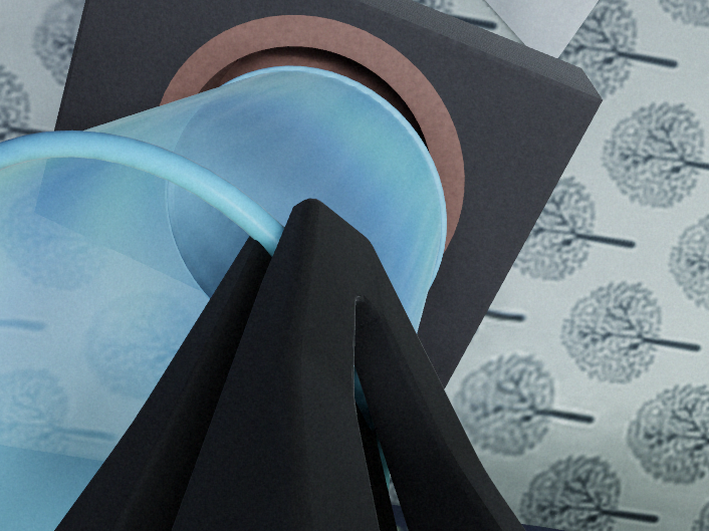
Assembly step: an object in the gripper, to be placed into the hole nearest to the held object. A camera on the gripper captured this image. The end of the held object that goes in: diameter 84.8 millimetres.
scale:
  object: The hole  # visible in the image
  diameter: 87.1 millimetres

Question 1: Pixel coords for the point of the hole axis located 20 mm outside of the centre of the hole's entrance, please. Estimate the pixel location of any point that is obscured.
(283, 199)
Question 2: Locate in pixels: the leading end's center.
(298, 210)
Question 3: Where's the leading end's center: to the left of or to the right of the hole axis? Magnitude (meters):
Right, 0.0070 m
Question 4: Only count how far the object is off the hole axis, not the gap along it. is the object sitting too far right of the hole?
yes
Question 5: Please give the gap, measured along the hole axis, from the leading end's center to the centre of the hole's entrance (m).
0.0297 m
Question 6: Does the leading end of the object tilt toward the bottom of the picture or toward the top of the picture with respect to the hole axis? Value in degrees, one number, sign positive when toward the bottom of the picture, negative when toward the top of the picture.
4.7
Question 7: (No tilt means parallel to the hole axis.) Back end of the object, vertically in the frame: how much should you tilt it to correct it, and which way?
4.7°, down
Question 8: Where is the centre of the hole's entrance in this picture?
(299, 175)
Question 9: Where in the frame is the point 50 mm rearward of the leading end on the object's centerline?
(226, 285)
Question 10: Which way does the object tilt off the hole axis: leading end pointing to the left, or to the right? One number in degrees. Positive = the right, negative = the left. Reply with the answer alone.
4.4
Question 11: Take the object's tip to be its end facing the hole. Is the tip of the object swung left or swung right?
It's swung right.
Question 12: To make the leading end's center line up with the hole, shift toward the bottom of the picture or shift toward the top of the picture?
Down
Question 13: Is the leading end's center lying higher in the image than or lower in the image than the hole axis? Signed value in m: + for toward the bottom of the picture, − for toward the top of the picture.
-0.0012
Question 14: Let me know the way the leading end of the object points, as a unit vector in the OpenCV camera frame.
[0.31, -0.19, 0.93]
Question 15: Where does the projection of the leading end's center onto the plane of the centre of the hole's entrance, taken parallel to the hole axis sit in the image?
(320, 173)
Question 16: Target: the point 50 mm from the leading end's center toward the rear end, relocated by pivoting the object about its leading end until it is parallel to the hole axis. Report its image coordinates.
(243, 304)
